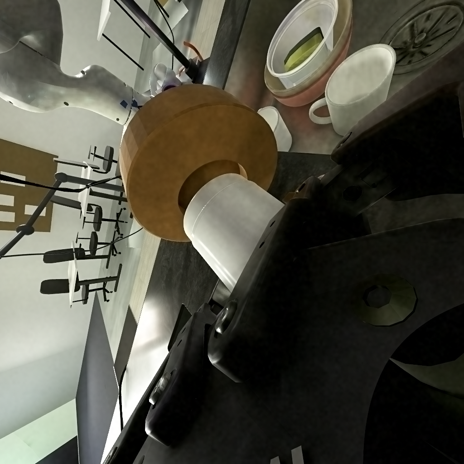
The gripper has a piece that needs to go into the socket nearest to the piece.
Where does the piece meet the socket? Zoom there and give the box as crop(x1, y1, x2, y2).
crop(150, 120, 300, 270)
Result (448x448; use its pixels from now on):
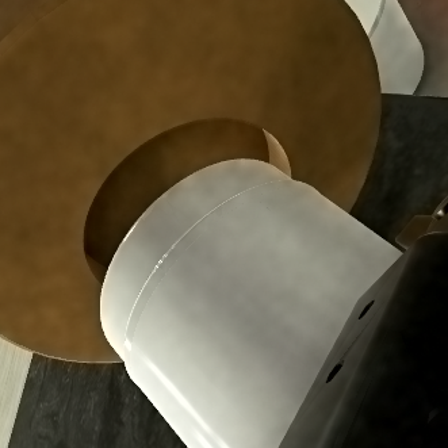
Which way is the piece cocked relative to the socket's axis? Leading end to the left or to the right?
left
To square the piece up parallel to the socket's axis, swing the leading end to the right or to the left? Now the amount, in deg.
11.8° right
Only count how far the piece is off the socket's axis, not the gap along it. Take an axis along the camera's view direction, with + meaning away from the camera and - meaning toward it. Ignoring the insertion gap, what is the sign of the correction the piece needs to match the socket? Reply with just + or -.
+
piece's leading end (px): (202, 266)
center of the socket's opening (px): (196, 226)
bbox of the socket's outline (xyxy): [83, 117, 290, 303]
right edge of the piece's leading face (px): (284, 189)
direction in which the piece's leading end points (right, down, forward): [-0.65, -0.64, 0.40]
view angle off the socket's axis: 48.1°
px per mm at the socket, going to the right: 3.2
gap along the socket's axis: 18.0 mm
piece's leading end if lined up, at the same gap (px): (221, 264)
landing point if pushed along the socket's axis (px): (176, 226)
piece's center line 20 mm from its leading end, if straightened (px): (234, 316)
